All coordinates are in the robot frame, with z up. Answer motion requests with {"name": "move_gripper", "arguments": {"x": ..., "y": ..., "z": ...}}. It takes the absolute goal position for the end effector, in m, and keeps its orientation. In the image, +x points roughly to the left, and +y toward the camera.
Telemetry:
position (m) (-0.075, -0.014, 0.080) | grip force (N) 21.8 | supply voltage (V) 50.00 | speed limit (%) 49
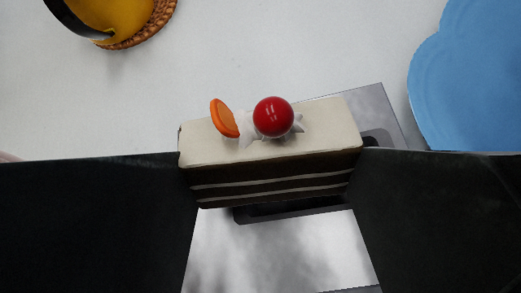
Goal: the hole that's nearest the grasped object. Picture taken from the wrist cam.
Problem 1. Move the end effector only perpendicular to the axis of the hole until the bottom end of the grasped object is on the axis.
{"name": "move_gripper", "arguments": {"x": -0.095, "y": -0.013, "z": 0.080}}

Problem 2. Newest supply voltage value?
50.00 V
